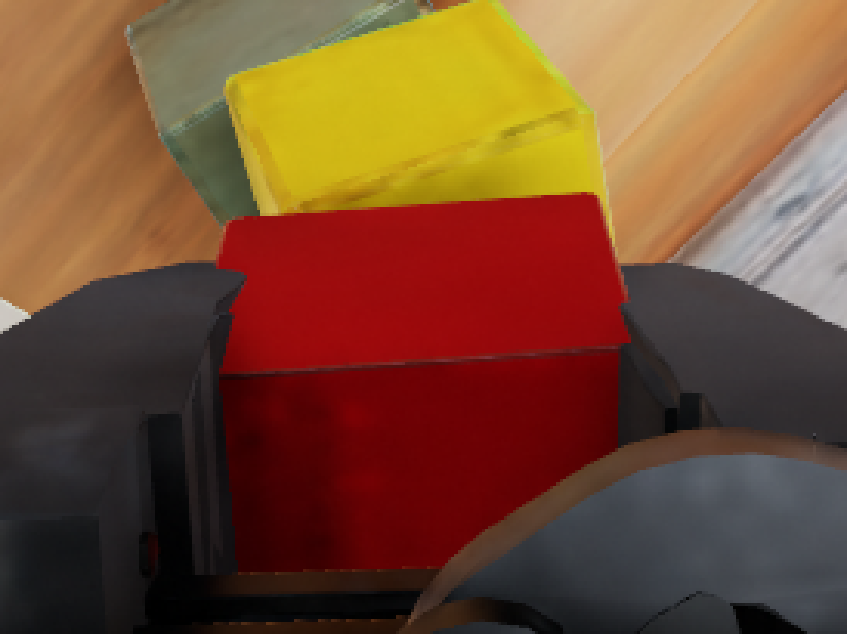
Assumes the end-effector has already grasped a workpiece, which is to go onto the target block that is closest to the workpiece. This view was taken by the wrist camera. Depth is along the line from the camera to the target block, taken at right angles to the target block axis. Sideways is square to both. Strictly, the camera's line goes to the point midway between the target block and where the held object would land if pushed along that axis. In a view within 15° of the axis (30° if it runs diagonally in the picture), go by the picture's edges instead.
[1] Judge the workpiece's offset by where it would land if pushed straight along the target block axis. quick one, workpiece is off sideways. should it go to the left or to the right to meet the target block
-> to the right
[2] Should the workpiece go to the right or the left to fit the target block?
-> It should go to the right.
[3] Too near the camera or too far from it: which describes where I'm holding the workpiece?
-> Too near the camera.
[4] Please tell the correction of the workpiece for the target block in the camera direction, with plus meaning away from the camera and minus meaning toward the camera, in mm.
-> +6 mm
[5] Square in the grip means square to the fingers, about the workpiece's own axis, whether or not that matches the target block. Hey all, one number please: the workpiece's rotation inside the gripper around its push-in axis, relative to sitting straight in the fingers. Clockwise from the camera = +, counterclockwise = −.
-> -3°
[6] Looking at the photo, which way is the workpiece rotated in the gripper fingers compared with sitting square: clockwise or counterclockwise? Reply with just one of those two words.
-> counterclockwise
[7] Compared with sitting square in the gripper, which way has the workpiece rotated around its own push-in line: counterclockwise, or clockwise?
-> It has rotated counterclockwise, by 3 degrees.
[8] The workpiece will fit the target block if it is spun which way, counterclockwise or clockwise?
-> counterclockwise
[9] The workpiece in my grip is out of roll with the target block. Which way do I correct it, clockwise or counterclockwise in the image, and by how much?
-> Counterclockwise, by 8°.
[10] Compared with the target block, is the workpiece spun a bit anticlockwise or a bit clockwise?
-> clockwise
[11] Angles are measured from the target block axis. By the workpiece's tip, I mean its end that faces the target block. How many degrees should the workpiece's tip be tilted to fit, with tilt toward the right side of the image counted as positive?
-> -11°
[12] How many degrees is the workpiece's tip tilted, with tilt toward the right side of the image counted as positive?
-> 11°
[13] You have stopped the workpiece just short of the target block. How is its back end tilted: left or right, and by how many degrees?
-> Left, 11°
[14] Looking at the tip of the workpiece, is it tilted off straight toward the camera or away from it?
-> Away
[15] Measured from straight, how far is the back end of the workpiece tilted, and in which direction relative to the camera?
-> 14°, toward the camera
